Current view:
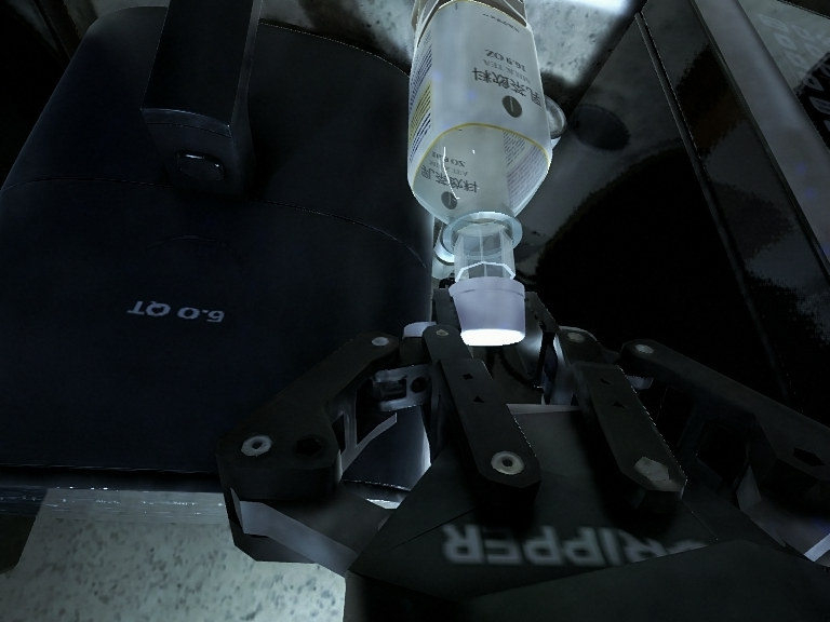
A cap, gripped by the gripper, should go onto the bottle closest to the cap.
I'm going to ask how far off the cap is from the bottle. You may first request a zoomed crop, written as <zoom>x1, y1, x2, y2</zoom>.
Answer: <zoom>420, 250, 560, 390</zoom>
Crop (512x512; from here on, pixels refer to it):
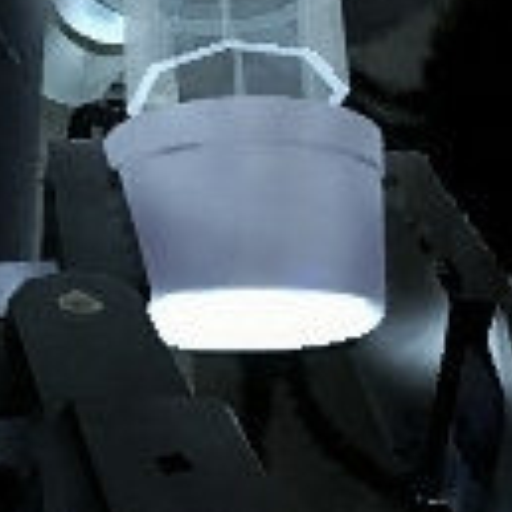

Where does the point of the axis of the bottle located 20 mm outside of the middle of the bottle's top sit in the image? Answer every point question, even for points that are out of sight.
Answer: (247, 268)

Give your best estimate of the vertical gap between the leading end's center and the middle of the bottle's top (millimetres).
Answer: 5 mm

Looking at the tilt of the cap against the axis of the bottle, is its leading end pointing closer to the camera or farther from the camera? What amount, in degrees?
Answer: Closer, 11 degrees

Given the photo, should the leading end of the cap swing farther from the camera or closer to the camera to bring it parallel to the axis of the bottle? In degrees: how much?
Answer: Farther, 11 degrees

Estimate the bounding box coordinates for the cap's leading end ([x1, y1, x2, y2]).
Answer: [103, 95, 381, 183]

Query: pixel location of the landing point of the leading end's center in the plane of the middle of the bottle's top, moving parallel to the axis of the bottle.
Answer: (237, 99)

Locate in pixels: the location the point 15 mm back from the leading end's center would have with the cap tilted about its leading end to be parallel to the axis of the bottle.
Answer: (249, 270)

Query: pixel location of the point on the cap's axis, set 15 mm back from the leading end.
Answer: (244, 279)

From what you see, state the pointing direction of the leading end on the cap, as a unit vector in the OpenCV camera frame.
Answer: [0.02, -0.96, 0.27]

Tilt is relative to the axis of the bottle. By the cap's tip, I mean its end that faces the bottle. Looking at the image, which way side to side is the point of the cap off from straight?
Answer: Right

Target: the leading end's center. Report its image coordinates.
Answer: (240, 143)

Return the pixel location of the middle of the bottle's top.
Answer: (236, 101)
